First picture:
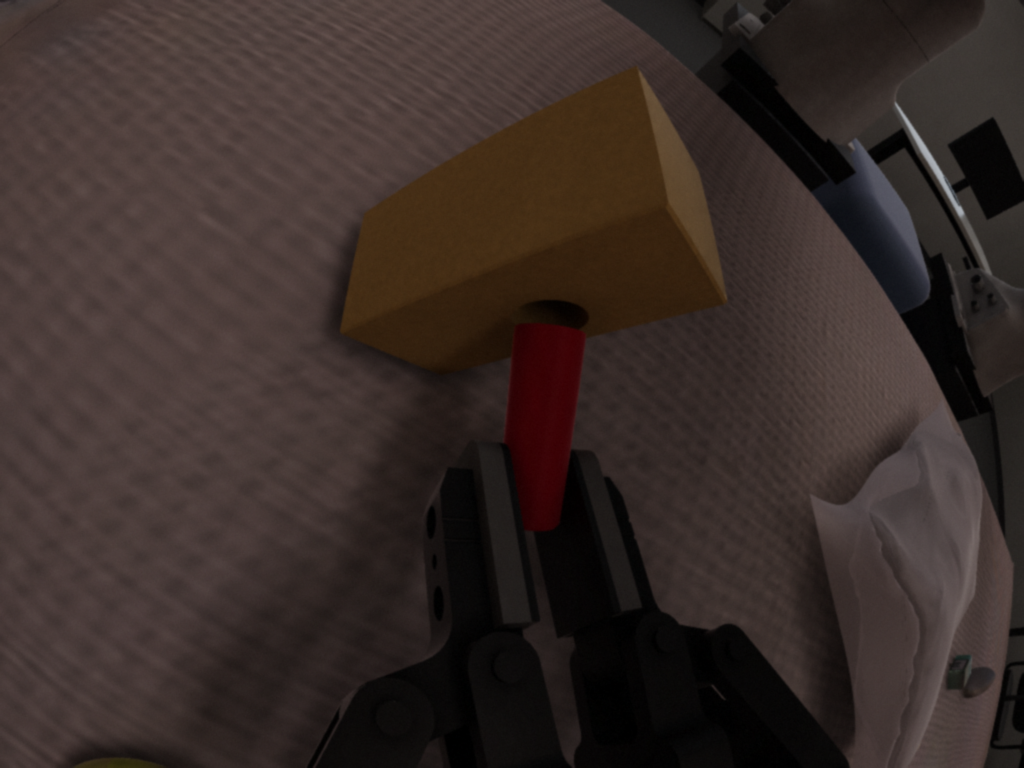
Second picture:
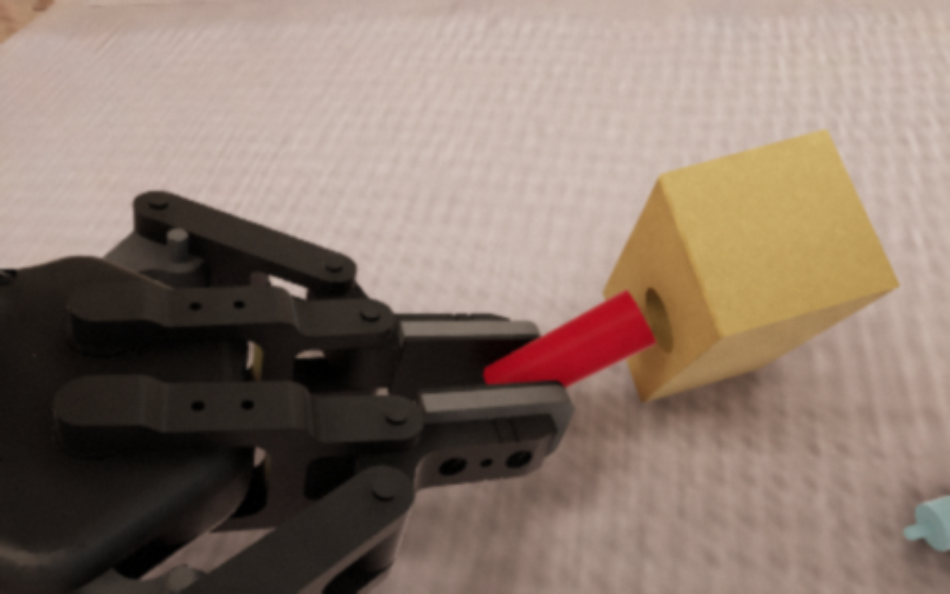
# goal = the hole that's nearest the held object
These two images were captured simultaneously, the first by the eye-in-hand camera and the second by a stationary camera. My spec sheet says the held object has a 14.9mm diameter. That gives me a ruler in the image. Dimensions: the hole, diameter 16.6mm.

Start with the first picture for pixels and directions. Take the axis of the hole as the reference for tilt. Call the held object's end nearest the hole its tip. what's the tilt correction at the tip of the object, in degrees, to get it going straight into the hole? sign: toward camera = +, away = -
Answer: -15°
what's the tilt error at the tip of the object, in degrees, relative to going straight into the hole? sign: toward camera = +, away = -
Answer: +15°
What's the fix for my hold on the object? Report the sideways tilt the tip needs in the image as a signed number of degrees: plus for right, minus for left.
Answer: -6°
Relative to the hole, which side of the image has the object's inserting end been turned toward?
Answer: Right
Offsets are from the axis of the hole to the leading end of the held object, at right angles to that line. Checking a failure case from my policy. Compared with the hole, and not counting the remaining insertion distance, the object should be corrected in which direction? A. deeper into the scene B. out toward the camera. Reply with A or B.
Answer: A
